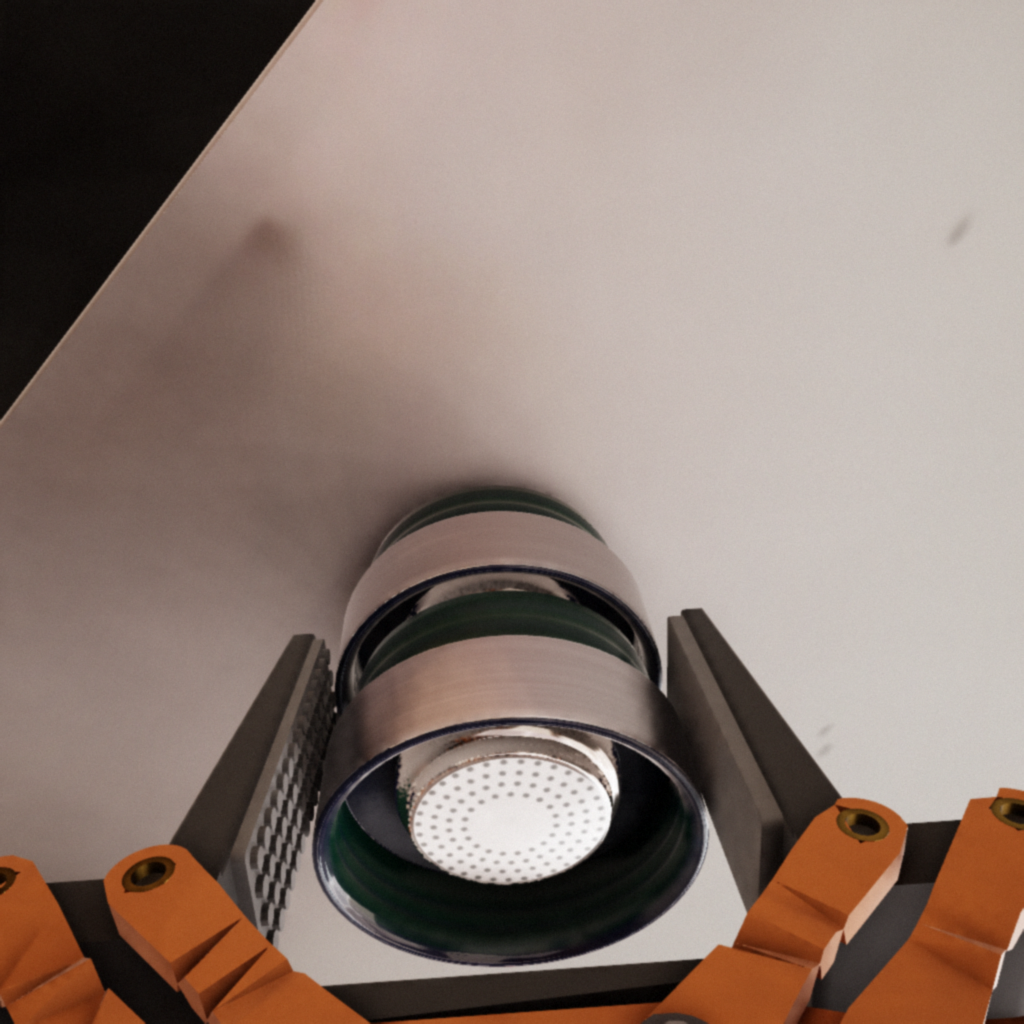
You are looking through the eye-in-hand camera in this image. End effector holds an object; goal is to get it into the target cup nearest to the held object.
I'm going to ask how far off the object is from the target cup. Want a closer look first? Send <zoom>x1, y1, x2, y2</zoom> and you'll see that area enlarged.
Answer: <zoom>230, 340, 820, 930</zoom>
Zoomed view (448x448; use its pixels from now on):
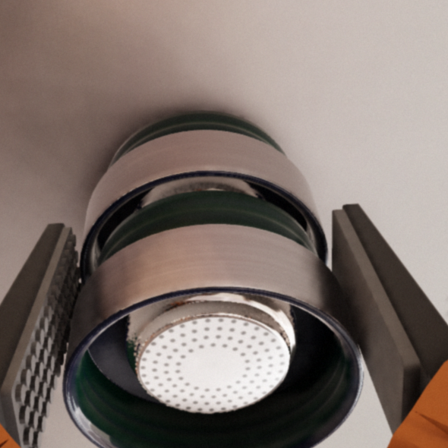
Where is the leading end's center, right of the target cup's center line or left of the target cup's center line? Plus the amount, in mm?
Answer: Right, 1 mm
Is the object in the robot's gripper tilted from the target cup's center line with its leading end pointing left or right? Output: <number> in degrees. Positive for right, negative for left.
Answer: 1
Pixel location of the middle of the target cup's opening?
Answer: (205, 271)
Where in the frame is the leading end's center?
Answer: (207, 274)
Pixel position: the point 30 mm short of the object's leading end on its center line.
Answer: (212, 367)
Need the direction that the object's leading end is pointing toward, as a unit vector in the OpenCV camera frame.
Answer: [-0.05, -0.55, 0.83]
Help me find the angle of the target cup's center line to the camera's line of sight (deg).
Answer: 45°
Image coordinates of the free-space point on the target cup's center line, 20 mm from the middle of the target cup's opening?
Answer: (209, 329)
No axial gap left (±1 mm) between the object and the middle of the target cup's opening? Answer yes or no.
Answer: Yes
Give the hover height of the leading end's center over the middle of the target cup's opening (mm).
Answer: 1 mm
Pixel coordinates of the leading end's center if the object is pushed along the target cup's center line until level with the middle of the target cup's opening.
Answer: (207, 272)
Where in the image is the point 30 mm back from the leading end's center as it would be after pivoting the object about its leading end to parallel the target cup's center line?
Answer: (214, 366)
